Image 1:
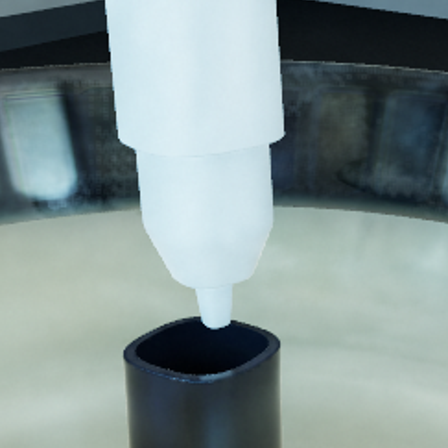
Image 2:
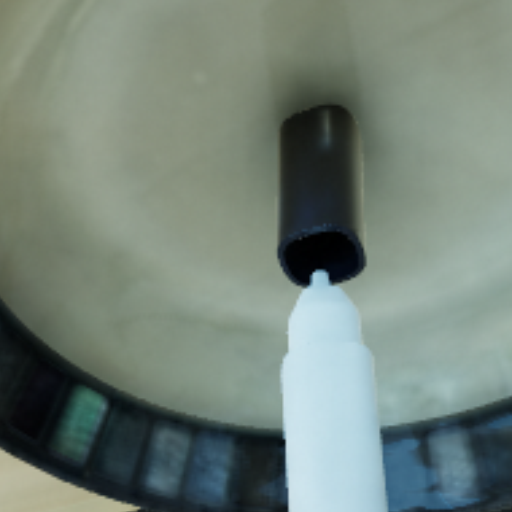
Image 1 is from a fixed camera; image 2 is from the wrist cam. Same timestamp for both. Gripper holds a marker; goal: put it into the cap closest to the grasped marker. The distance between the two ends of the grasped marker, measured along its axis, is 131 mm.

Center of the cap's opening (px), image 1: (202,347)
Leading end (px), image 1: (217,327)
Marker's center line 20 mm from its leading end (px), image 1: (205,176)
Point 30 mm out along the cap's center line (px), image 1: (193,118)
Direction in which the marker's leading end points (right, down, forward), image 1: [0.00, 0.94, 0.33]
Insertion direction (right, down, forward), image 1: [-0.04, 0.94, 0.35]
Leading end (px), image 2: (319,273)
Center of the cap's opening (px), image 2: (321,258)
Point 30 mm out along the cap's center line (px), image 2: (324,376)
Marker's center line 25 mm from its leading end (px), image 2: (326,369)
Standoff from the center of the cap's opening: 2 mm
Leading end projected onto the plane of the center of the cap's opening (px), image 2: (319,264)
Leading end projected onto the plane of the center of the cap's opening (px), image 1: (217,344)
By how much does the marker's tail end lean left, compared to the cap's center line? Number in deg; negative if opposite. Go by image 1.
2
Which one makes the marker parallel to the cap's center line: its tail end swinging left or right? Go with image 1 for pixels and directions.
Right
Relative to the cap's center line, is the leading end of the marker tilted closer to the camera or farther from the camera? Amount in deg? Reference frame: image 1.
1° closer
